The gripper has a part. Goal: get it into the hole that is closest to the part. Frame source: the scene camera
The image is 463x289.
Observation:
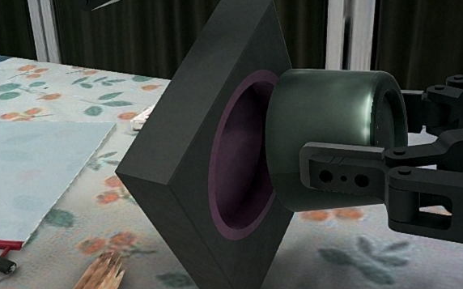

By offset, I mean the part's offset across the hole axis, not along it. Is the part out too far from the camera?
Yes
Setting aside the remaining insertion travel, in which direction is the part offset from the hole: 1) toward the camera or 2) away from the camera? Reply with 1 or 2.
2
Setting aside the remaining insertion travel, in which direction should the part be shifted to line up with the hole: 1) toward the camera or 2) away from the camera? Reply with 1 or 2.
1
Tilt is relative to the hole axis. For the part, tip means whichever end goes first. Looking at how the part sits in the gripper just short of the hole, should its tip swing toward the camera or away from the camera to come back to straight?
Its tip should swing 3° toward the camera.
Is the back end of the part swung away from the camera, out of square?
No
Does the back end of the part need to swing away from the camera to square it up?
Yes
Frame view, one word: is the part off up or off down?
up
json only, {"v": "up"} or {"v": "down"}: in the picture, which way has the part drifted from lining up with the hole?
{"v": "up"}
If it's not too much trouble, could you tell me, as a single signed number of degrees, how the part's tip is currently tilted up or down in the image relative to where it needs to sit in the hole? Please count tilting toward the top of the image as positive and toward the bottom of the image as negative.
-11°
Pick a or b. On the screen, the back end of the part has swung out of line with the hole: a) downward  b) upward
b
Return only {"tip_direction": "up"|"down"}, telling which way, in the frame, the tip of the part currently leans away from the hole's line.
{"tip_direction": "down"}
